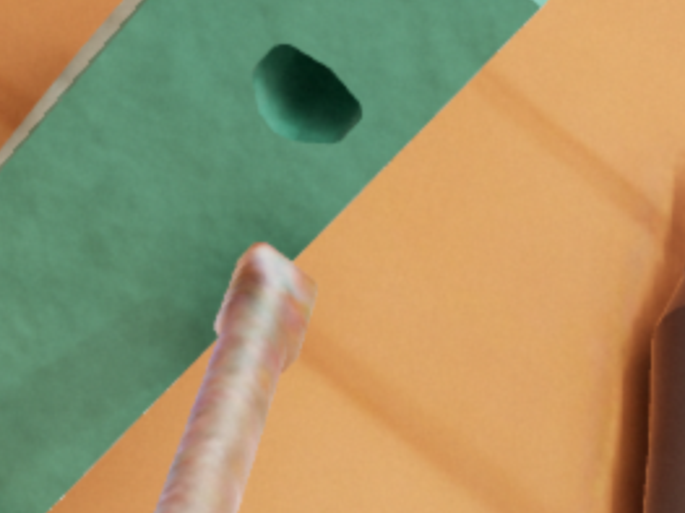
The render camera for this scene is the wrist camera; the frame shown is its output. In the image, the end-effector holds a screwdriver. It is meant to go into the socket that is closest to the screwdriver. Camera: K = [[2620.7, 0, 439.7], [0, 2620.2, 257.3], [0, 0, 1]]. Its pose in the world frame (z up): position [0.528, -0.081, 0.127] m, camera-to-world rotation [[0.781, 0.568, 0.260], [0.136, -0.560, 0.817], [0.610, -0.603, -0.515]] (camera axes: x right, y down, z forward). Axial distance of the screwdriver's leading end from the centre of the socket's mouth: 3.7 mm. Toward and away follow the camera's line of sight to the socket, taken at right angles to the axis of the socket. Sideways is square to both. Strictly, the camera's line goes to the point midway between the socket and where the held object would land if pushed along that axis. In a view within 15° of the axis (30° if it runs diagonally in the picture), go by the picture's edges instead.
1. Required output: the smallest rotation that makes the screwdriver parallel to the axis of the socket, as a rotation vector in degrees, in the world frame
[9, -1, -3]

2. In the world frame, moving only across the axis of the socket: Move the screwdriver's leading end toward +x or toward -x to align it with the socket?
-x

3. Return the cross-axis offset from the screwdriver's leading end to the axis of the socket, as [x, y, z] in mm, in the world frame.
[-5.9, 0.7, 8.5]

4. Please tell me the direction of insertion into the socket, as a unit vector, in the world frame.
[0.11, 0.99, 0.00]

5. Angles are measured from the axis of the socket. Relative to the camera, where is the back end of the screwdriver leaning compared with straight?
Toward the camera

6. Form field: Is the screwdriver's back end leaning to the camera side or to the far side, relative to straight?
The back end leans 8.5° to the camera side.

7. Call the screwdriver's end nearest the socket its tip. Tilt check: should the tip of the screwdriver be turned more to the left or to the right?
right

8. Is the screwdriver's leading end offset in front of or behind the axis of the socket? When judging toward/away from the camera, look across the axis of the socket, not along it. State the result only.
behind

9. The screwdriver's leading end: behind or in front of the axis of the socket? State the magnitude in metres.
behind, 0.0094 m
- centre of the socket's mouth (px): (301, 100)
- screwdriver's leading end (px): (279, 272)
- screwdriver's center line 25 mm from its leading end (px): (213, 469)
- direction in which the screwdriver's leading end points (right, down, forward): [0.09, -0.42, 0.90]
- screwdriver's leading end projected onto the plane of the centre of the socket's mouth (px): (295, 243)
